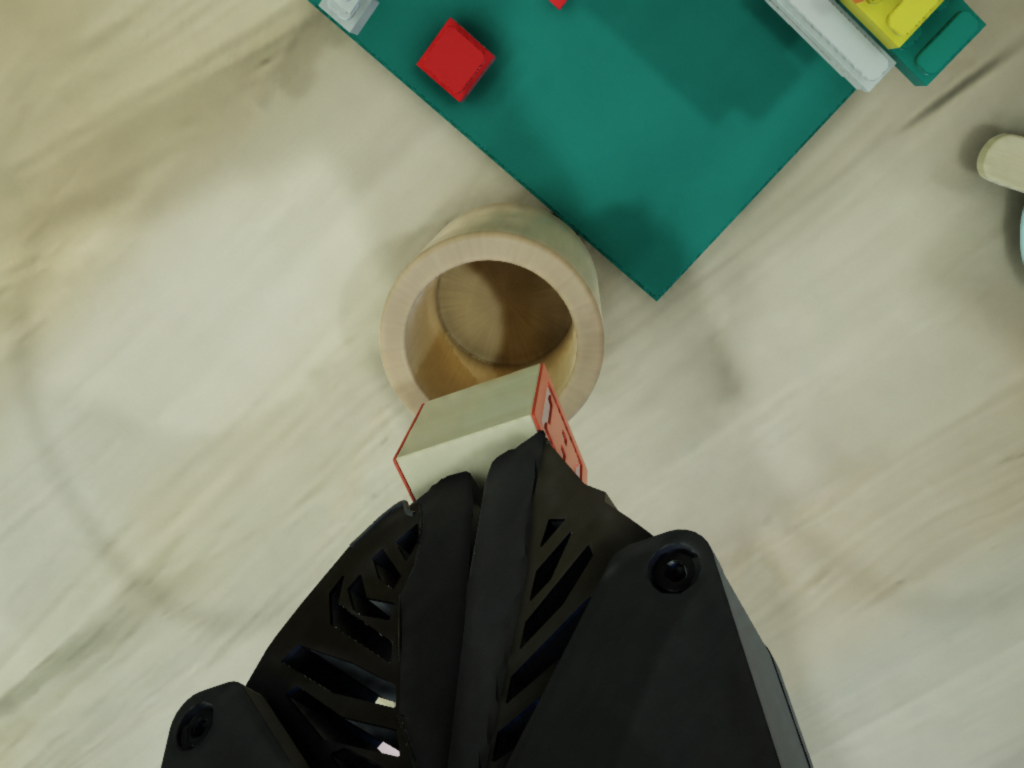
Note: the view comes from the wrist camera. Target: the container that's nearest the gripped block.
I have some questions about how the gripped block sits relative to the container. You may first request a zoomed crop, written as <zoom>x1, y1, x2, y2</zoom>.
<zoom>300, 220, 700, 620</zoom>
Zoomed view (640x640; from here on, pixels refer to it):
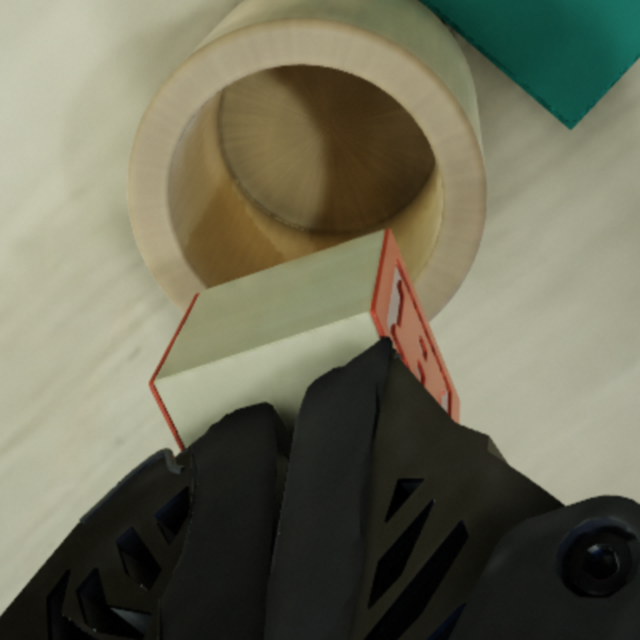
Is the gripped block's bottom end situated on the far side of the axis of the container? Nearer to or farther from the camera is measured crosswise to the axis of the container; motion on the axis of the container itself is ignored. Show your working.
Leading end at (328, 347), container at (304, 202)
Gap along the axis ≈ 24.7 mm
Pushed straight in, it lands at (341, 285)
Its miss has a component of 70.7 px away from the camera
Scale that way ≈ 5.79 px/mm
Offset = 70.7 / 5.79 = 12.2 mm
Answer: Yes
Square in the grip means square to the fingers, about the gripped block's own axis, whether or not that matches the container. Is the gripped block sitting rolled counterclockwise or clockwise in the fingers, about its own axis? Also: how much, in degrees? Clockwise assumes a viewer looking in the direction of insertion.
Clockwise, 4°
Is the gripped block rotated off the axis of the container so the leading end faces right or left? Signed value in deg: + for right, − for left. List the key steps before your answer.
Leading end at (328, 347)
10 mm back along its center line: (321, 378)
If it were straight, that would be at (322, 376)
The difference has a component of 1.3 px left
At about 7.25 px/mm, that's 1.3 / 7.25 = 0.2 mm
Its rear end leans asin(0.2 / 10) = 1° that way, so its leading end points right
Answer: +1
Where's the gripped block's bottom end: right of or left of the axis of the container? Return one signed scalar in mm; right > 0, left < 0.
+9.2
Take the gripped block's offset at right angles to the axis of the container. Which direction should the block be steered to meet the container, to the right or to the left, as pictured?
It should be steered to the left.
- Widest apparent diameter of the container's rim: 277 px
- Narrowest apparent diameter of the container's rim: 261 px
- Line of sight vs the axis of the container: 19°
